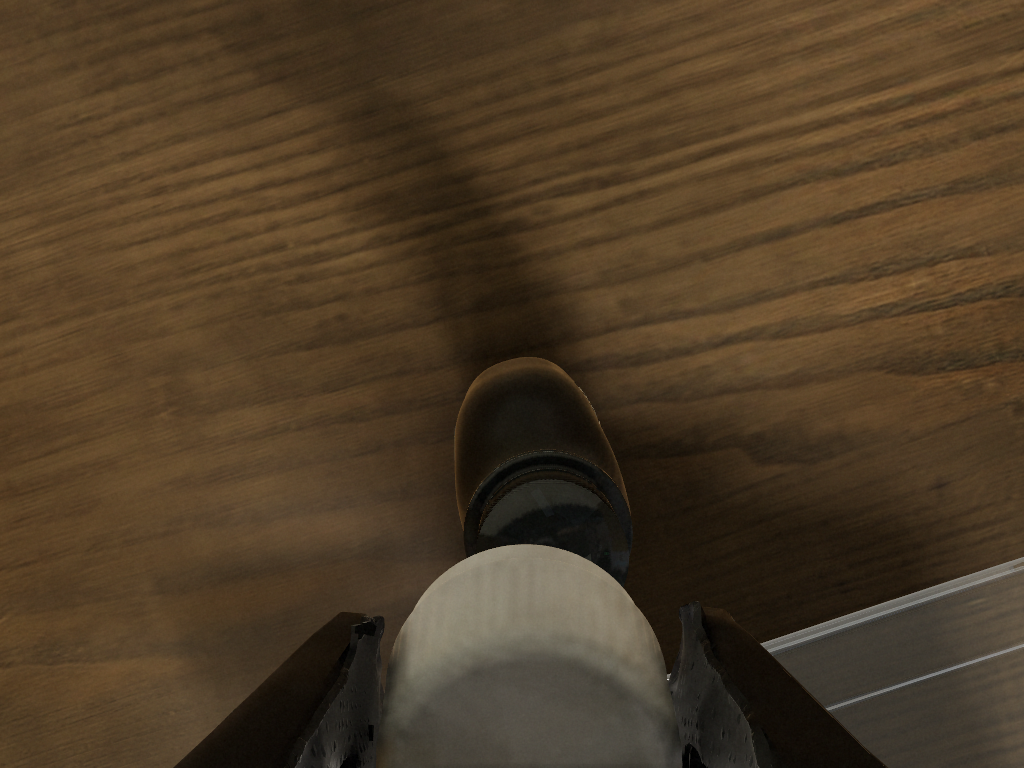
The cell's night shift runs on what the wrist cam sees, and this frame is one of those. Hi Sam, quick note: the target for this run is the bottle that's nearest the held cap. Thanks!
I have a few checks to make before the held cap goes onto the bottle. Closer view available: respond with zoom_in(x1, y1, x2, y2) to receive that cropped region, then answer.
zoom_in(250, 308, 710, 768)
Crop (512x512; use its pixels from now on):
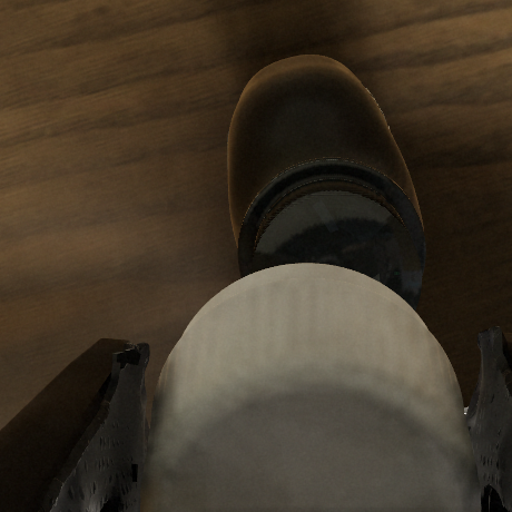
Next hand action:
Swing the held cap's back end 7.8 degrees closer to the camera, pivoting on its leading end. Shift the held cap 4.7 mm right and 1.6 mm closer to the camera. Then push it straight on.
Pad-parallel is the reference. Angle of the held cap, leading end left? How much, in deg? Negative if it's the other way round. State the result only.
0.6
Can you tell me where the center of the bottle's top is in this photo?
(336,280)
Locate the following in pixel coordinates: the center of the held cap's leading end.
(306,389)
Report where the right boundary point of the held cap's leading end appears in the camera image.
(443,377)
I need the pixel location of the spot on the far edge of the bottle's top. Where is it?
(343,364)
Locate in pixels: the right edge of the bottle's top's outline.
(422,272)
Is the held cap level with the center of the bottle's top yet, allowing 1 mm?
No
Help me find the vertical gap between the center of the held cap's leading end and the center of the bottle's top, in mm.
33.4
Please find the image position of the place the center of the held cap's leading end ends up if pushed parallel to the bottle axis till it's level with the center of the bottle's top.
(303,294)
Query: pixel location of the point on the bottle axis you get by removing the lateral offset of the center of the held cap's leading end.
(349,370)
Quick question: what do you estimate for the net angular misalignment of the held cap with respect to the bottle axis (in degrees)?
7.9
